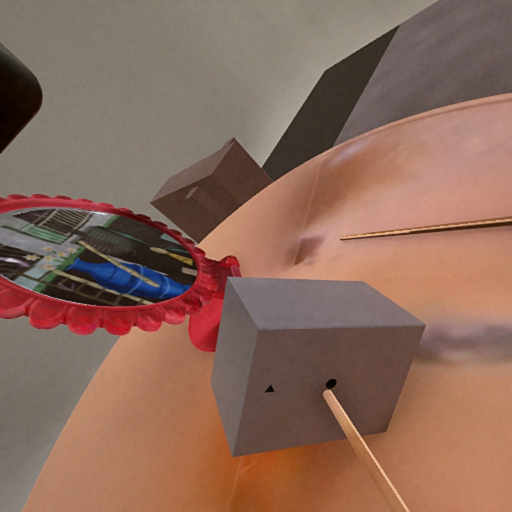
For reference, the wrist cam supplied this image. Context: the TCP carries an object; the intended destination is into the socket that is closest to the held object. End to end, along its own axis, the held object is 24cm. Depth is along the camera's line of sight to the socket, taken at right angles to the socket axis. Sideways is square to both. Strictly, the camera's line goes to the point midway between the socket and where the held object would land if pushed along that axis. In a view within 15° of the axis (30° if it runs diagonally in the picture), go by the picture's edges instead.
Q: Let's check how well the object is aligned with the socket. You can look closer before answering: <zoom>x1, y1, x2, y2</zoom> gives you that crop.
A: <zoom>290, 360, 390, 460</zoom>
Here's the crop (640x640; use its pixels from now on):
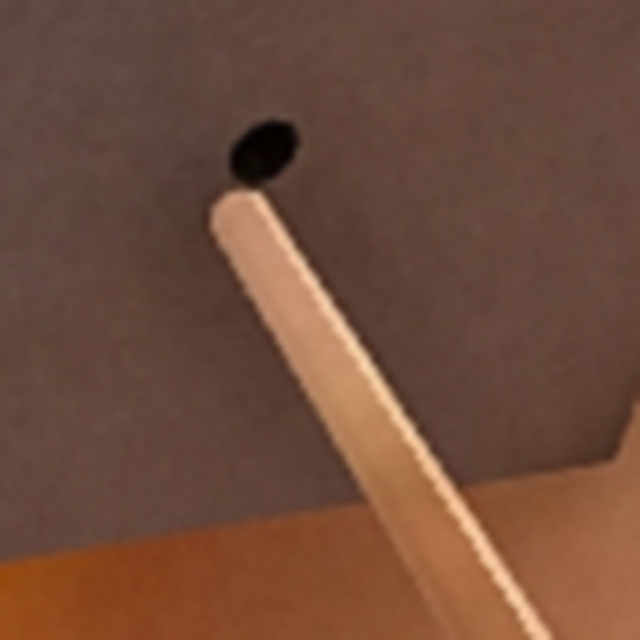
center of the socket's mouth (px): (263, 152)
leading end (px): (239, 217)
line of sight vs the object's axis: 40°
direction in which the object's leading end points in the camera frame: [-0.17, -0.21, 0.96]
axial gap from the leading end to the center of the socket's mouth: 2 mm
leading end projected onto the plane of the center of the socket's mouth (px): (227, 200)
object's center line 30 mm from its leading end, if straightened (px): (533, 631)

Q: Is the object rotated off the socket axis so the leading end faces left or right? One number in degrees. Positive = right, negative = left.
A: +2

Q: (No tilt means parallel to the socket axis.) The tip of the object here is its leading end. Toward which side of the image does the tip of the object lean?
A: Right

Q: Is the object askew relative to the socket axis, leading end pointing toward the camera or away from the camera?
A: away

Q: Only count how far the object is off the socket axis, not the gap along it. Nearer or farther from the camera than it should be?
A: farther

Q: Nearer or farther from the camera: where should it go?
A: nearer

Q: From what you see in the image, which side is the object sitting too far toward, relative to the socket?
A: The left
